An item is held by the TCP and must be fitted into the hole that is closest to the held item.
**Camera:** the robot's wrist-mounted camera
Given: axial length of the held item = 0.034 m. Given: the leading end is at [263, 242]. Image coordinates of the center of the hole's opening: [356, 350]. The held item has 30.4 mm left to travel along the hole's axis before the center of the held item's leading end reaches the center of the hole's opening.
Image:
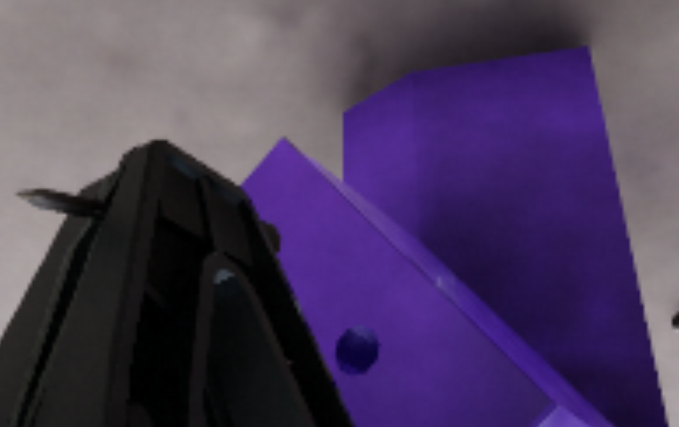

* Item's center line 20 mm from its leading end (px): [131, 216]
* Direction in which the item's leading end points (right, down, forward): [0.55, 0.23, 0.81]
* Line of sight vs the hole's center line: 36°
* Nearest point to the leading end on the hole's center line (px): [201, 255]
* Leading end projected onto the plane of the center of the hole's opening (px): [413, 341]
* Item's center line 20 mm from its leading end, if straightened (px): [133, 157]

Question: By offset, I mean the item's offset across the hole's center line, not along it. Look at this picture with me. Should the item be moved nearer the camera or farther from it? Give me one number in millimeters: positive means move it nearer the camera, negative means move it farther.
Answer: -6.0 mm

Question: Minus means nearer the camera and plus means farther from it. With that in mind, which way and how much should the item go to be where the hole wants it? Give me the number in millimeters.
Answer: +6.0 mm

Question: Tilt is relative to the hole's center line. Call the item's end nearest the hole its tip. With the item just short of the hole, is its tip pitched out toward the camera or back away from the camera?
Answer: Back away from the camera

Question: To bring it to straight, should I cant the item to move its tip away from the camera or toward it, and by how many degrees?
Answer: Tip toward the camera, 9°

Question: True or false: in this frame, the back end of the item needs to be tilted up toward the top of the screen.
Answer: True

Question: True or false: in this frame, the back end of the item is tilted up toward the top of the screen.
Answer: False
